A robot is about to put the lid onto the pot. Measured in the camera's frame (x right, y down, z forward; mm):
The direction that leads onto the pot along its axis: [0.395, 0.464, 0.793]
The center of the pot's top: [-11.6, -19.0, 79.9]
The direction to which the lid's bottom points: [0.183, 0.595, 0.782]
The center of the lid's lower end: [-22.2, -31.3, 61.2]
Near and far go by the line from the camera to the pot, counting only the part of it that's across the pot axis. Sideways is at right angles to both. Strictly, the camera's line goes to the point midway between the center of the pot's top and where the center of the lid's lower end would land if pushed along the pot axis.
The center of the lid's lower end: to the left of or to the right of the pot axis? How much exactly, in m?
0.000 m
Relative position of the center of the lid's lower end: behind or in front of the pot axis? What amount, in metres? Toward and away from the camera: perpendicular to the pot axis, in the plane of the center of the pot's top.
0.001 m behind
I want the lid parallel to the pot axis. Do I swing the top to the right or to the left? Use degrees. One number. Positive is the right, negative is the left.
-14
